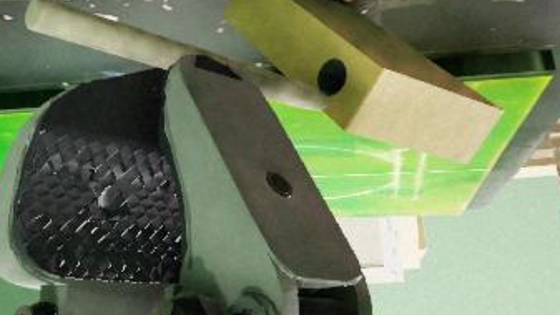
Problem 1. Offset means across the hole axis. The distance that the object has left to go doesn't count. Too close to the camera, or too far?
Too close.
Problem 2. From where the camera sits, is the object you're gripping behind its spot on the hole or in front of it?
In front
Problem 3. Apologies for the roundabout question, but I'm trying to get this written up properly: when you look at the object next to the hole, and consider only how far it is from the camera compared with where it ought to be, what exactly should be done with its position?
Move it farther from the camera
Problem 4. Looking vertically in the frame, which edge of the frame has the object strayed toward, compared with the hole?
The bottom edge
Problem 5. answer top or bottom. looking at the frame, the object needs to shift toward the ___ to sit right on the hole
top
